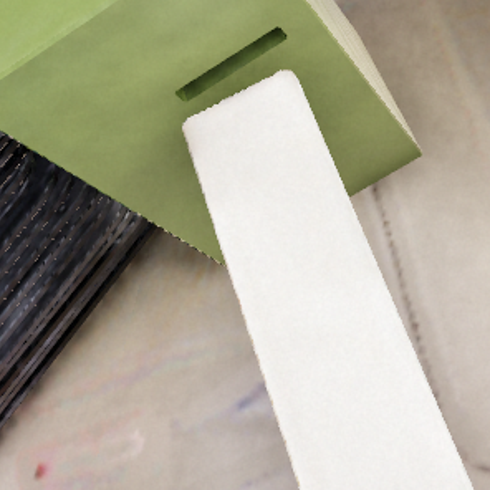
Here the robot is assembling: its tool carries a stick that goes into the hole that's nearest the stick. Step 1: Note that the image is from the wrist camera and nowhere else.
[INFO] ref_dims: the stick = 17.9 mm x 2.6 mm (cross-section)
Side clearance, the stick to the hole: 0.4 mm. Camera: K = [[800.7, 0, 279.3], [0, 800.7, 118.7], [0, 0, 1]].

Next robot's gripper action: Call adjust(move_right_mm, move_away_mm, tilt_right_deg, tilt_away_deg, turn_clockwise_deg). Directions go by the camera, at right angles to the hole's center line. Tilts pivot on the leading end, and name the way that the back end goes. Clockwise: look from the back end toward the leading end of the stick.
adjust(0.8, -0.1, 0, -8, -5)
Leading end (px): (236, 97)
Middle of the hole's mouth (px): (230, 65)
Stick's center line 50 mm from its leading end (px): (370, 451)
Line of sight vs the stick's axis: 58 degrees
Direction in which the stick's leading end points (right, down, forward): [-0.33, -0.81, 0.49]
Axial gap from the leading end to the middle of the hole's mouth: 6.0 mm
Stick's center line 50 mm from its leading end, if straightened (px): (367, 438)
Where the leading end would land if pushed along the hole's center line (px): (225, 67)
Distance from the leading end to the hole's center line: 0.8 mm
